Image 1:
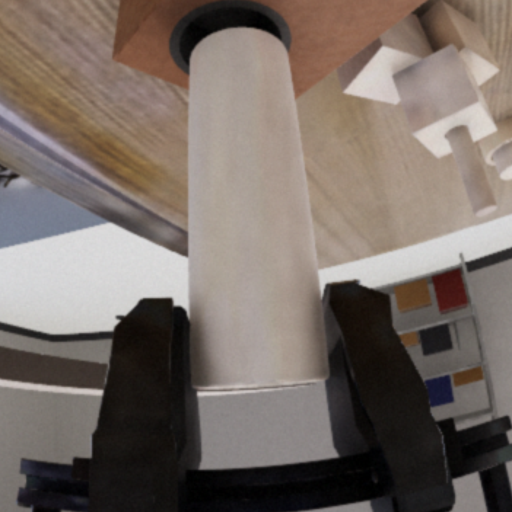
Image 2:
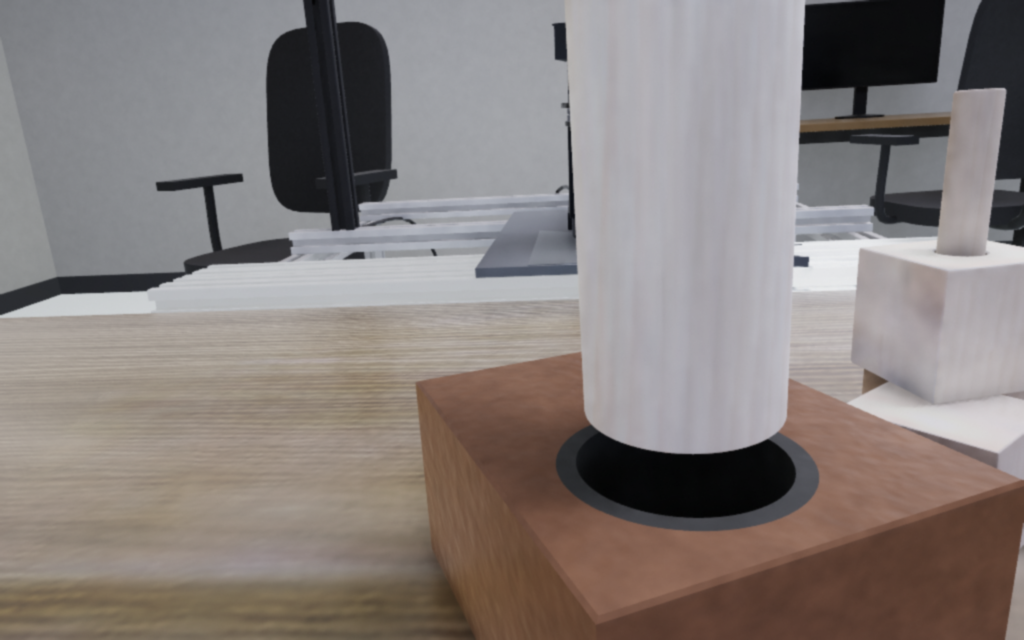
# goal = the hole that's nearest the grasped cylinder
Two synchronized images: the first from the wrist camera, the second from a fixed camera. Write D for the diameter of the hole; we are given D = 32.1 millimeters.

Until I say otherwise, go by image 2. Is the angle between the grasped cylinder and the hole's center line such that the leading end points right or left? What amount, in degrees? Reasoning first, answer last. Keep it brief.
Leading end at (682, 408)
50 mm back along its center line: (682, 57)
If it were straight, that would be at (685, 58)
The difference has a component of 3.4 px left
At about 7.84 px/mm, that's 3.4 / 7.84 = 0.4 mm
Its back end leans asin(0.4 / 50) = 0° that way
Final answer: 0°
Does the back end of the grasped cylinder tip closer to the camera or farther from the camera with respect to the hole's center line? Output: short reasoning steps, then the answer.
If it were straight, the grasped cylinder would be seen about 67° from end-on
It's seen about 65° from end-on
Its back end leans 67 - 65 = 2° closer to the camera, so its leading end points farther from the camera
Final answer: Closer
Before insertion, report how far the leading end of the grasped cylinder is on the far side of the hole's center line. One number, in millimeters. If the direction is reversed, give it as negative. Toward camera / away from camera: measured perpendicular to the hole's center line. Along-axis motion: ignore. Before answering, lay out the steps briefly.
Image 2: leading end at (682, 408), hole at (682, 460)
Image 1: leading end at (239, 61), hole at (230, 45)
Let g be the gap along the axis, d the offset away from image 2's camera, and s the offset to the right in image 2
s ≈ 0.0 mm
In image 2 it looks 7.8 mm out along the axis: 0.89 g + 0.45 d = 7.8
In image 1 it looks 2.1 mm across the axis (right is positive): 0.97 d + 0.25 s = 2.1
Solving: g = 7.7 mm, d = 2.2 mm
Final answer: 2.2
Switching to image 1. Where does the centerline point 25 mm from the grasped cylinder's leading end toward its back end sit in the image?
(244, 131)
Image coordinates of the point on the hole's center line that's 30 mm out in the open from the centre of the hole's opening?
(238, 125)
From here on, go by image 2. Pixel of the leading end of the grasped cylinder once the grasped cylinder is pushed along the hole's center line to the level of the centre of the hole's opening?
(681, 454)
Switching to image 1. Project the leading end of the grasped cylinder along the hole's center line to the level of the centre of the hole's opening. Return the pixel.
(237, 43)
